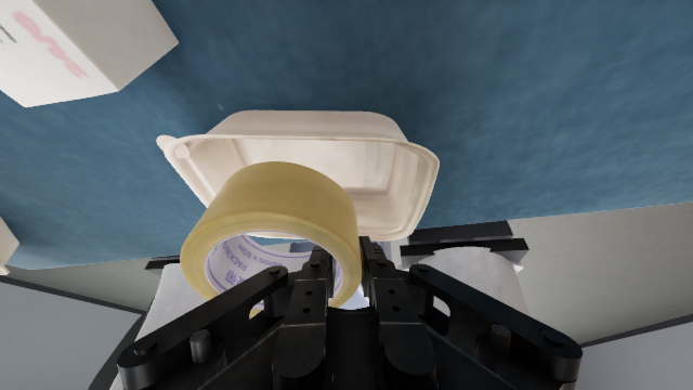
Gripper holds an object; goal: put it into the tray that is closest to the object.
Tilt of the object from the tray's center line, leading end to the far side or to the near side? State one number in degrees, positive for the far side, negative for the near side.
16

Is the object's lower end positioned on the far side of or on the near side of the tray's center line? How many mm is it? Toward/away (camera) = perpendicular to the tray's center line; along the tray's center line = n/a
near side, 0.4 mm

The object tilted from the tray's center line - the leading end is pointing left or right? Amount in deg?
0°
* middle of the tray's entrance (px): (310, 202)
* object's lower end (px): (289, 219)
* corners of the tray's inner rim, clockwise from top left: (154, 137), (445, 142), (405, 242), (235, 235)
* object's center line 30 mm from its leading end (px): (281, 251)
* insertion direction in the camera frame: [0.05, -0.78, 0.62]
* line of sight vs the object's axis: 44°
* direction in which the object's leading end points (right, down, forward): [-0.03, -0.59, 0.81]
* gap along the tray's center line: 20.0 mm
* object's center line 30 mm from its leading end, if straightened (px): (280, 258)
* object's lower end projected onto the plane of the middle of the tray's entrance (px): (294, 198)
